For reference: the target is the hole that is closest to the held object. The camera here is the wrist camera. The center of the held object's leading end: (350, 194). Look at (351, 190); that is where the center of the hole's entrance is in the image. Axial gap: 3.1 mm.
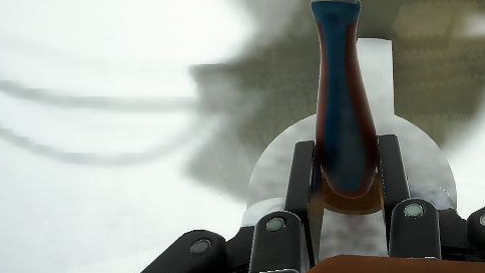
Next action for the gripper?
Swing the held object's rear end 3° closer to the camera, pivoting on its leading end. Move the held object 3 mm farther from the camera. Then push it straight in.
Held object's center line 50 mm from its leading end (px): (343, 99)
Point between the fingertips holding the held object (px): (349, 163)
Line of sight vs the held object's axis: 33°
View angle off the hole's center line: 31°
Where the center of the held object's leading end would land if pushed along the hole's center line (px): (350, 198)
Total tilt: 3°
